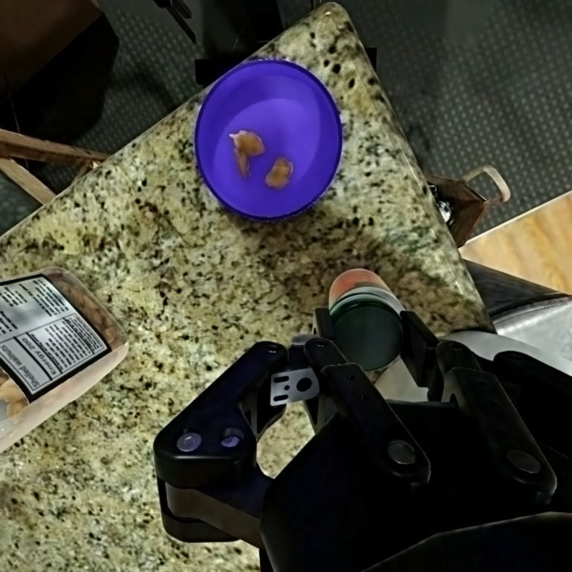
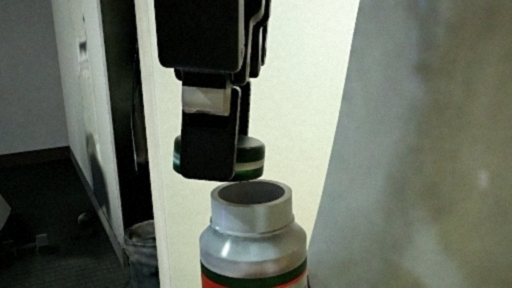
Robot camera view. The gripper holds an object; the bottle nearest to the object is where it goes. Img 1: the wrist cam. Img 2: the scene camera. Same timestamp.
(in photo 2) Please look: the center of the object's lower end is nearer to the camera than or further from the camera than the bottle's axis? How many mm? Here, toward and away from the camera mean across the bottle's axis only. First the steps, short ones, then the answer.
Photo 2: leading end at (218, 170), bottle at (251, 192)
Photo 1: leading end at (360, 326), bottle at (373, 340)
Let g be the gap along the axis, d the offset away from photo 2's camera, and s the offset to the right in photo 2
s ≈ -14.4 mm
In photo 2 it looks 10.0 mm out along the axis: 0.94 g + 0.34 d + 0.01 s = 10.0
In photo 1 it looks -3.7 mm across the axis (right is positive): 0.97 d - 0.24 s = -3.7
Solving: g = 13.5 mm, d = -7.4 mm
Final answer: nearer, 7.4 mm
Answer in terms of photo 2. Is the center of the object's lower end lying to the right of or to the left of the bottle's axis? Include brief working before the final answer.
Leading end at (218, 170), bottle at (251, 192)
Gap along the axis ≈ 13.5 mm
Pushed straight on, it lands at (219, 199)
Its miss has a component of 31.8 px to the left
Scale that way ≈ 2.21 px/mm
Offset = 31.8 / 2.21 = 14.4 mm
Final answer: left
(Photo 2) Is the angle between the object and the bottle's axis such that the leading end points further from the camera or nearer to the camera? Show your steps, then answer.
Leading end at (218, 170)
10 mm back along its center line: (219, 148)
If it were straight, that would be at (217, 148)
The difference has a component of 0.4 px further from the camera
At about 0.61 px/mm, that's 0.4 / 0.61 = 0.7 mm
Its tail end leans asin(0.7 / 10) = 4° that way, so its leading end points nearer to the camera
Final answer: nearer
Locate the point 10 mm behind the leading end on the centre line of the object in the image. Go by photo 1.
(364, 335)
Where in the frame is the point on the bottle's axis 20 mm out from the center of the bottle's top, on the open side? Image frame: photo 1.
(378, 356)
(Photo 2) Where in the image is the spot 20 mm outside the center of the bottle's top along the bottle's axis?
(249, 150)
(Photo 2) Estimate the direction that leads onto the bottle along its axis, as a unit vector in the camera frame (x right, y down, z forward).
[0.03, 0.97, 0.26]
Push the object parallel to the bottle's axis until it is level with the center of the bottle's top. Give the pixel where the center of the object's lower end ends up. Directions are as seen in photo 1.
(358, 318)
